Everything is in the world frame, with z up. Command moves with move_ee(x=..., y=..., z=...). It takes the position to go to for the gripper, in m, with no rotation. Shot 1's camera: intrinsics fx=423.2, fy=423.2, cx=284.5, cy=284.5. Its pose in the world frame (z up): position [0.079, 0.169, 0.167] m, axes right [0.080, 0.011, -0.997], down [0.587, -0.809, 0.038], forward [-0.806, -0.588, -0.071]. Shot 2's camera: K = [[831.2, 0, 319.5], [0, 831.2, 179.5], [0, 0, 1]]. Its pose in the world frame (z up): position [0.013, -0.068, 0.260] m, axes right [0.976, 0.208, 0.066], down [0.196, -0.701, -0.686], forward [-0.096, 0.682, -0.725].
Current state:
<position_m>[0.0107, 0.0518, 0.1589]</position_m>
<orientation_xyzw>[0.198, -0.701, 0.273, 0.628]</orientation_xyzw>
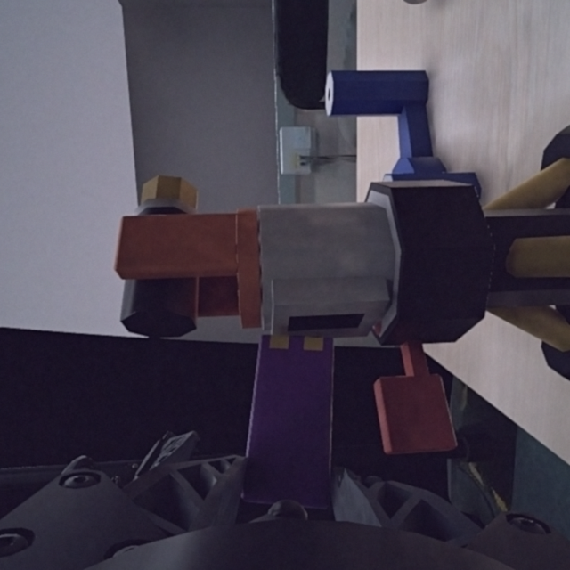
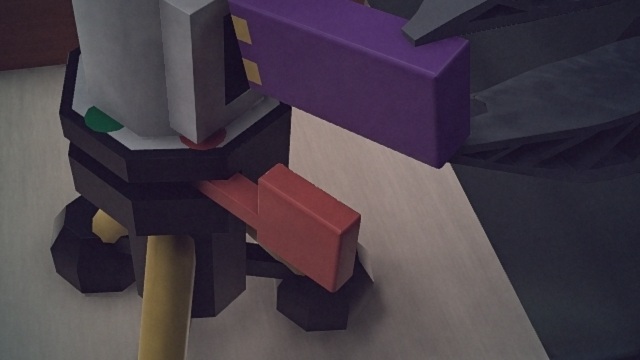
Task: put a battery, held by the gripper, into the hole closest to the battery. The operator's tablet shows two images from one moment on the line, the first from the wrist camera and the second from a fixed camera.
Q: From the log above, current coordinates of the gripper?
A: [0.0107, 0.0518, 0.1589]

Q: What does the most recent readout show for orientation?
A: [0.198, -0.701, 0.273, 0.628]

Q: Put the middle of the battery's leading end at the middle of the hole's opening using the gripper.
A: move_ee(x=0.0072, y=0.0564, z=0.1494)

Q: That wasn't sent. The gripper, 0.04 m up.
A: move_ee(x=0.0107, y=0.0518, z=0.1989)
